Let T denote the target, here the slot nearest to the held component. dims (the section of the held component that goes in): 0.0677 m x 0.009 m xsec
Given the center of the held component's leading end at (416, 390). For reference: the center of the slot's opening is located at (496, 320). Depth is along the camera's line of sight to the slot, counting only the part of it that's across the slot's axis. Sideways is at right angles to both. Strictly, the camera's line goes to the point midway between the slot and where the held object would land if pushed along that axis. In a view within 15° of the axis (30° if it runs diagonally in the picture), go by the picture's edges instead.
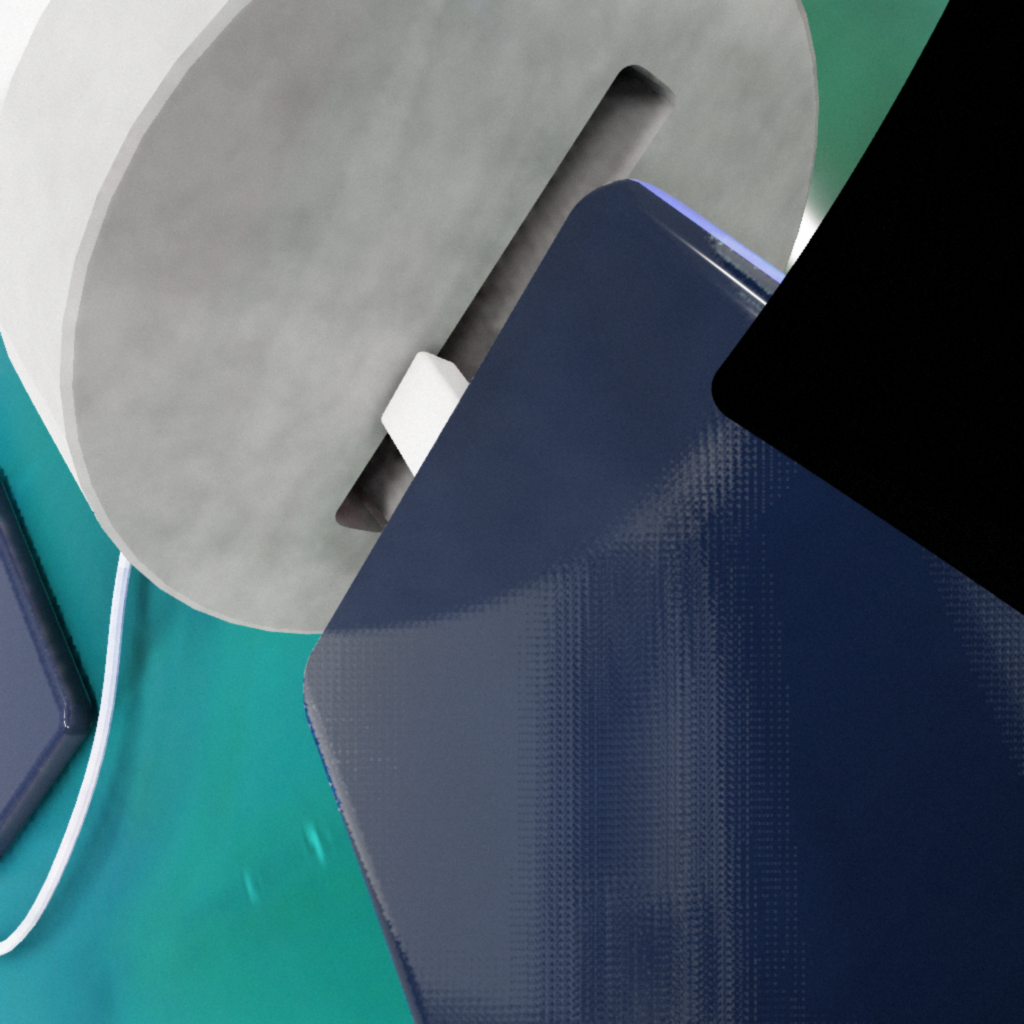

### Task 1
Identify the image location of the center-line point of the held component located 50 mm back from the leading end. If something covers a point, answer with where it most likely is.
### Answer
(581, 635)
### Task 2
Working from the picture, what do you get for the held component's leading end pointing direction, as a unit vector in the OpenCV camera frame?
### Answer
[-0.37, -0.54, 0.75]
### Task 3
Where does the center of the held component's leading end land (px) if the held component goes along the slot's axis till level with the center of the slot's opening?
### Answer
(410, 383)
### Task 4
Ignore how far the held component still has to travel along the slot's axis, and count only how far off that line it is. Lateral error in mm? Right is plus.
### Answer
-13.6 mm
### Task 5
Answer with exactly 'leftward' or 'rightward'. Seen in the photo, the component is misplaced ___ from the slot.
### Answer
leftward
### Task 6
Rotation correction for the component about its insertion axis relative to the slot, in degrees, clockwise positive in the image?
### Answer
+2
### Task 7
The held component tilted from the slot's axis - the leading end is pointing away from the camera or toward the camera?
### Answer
Away
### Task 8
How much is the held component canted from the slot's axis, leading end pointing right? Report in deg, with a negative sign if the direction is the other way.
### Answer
4
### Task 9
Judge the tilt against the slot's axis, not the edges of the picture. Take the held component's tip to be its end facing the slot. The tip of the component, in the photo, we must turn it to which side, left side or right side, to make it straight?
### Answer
left
